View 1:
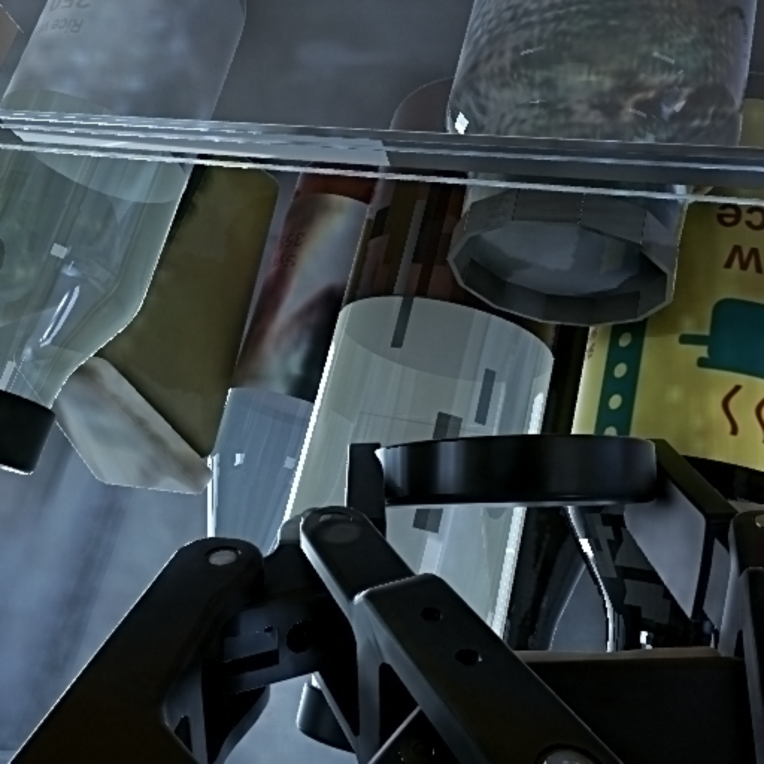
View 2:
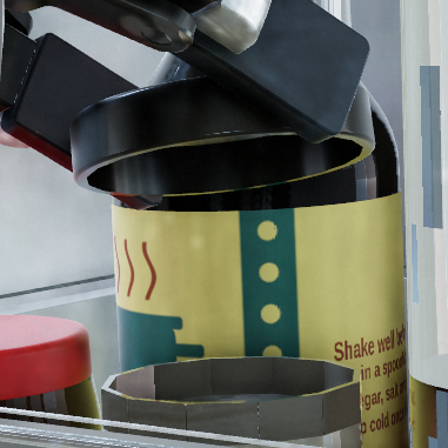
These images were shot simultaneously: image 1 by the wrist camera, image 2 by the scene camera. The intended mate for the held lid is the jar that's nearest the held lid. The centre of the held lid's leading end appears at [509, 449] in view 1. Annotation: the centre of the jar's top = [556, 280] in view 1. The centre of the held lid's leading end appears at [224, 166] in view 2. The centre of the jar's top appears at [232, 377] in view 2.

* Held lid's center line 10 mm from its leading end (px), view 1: [511, 495]
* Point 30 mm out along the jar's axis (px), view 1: [532, 400]
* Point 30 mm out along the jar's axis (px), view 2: [226, 228]
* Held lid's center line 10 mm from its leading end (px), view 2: [218, 116]
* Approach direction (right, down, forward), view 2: [0.05, 0.98, 0.17]
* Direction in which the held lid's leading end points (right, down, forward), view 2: [0.10, 0.99, -0.11]
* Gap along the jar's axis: 43 mm
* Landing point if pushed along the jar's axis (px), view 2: [231, 381]
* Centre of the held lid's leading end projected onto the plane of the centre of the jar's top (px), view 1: [546, 273]

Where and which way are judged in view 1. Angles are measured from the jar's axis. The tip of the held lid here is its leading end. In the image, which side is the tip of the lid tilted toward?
Left

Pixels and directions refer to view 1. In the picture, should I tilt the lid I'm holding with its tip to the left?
No

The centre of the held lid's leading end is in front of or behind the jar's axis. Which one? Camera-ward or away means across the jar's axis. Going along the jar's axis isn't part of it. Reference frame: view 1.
In front

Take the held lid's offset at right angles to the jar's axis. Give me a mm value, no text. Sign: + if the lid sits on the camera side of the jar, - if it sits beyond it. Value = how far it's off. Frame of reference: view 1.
3

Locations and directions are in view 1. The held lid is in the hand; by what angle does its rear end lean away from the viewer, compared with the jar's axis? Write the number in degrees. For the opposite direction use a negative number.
+8

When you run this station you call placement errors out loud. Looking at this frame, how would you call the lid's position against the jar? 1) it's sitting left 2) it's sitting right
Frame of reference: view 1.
1

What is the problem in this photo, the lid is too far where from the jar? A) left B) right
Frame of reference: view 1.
A
